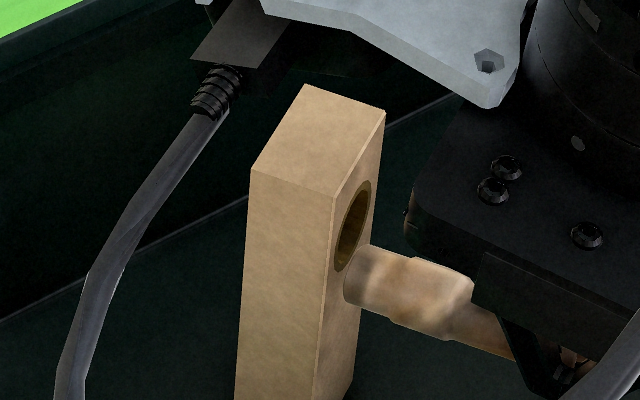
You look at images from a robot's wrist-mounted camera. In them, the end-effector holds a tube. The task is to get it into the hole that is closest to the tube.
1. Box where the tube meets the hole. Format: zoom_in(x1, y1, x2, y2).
zoom_in(260, 80, 560, 380)
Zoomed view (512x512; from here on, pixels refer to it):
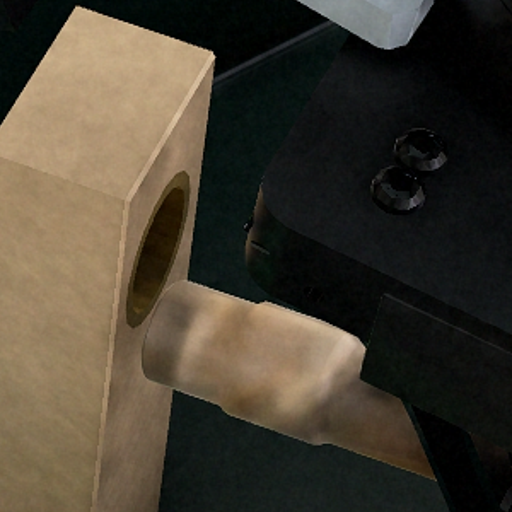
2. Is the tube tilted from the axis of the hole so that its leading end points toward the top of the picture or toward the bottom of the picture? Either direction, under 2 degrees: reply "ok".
ok
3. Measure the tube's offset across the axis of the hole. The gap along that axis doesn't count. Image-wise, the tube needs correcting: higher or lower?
Higher
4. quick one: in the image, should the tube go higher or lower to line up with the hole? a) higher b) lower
a
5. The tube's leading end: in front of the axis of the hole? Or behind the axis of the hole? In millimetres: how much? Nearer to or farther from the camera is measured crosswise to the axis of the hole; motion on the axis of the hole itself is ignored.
9 mm in front
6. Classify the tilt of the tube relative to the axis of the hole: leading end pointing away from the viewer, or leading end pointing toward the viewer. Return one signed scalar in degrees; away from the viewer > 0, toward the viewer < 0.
1.0
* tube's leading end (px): (159, 327)
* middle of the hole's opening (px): (158, 249)
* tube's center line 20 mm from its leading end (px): (298, 377)
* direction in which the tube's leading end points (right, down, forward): [-0.92, -0.32, 0.24]
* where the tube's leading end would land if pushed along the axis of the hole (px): (121, 314)
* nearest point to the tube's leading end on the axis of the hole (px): (195, 262)
